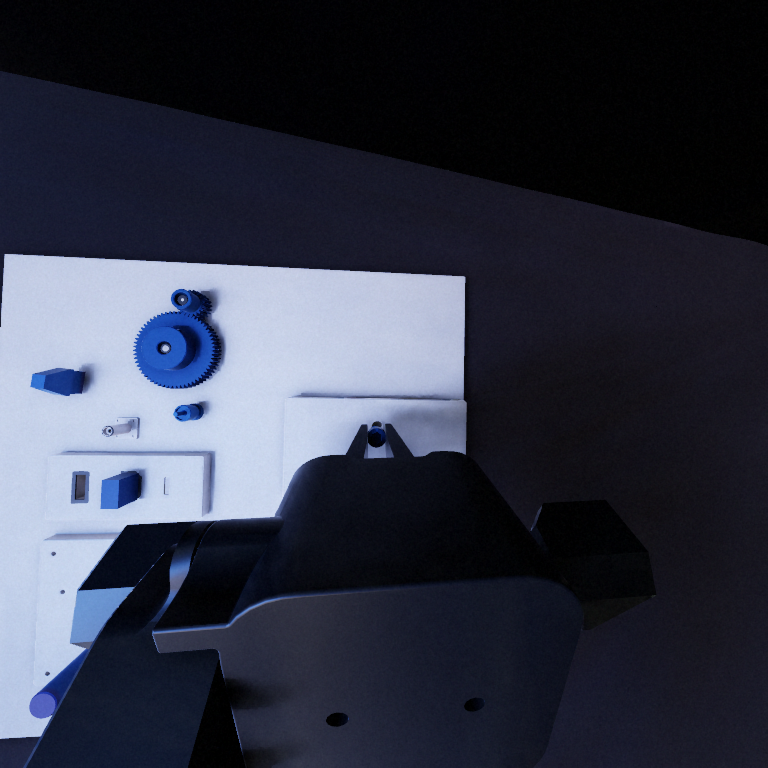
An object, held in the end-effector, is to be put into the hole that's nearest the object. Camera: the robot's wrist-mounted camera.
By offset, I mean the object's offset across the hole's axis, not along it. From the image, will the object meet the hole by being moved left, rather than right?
No
